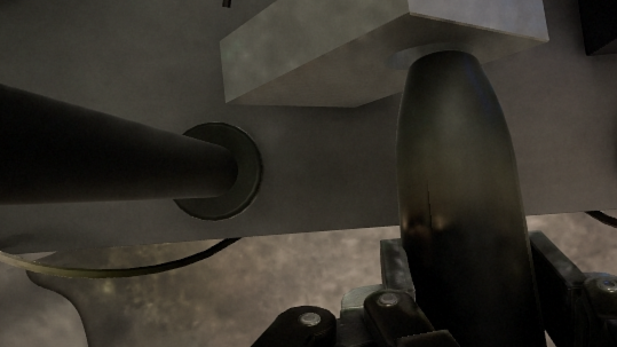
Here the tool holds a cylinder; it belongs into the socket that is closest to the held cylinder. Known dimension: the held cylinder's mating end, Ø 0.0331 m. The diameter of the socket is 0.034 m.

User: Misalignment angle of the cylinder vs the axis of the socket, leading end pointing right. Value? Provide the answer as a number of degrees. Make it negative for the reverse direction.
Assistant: 2
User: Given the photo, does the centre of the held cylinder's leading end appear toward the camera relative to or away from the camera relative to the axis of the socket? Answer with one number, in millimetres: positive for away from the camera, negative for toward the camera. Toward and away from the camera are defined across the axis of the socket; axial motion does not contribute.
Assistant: -9.7
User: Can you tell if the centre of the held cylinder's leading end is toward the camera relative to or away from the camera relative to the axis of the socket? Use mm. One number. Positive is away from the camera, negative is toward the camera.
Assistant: -9.7
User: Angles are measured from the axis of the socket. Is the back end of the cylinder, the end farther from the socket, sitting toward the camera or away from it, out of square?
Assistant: Toward the camera
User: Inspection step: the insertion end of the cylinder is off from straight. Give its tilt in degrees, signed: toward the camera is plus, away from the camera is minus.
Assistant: -15°
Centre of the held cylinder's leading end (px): [442, 65]
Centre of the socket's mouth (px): [427, 57]
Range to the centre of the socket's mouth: 19.5 cm
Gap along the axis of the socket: 6.4 mm
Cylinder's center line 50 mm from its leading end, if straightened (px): [463, 207]
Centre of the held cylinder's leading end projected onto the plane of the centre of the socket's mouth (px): [440, 48]
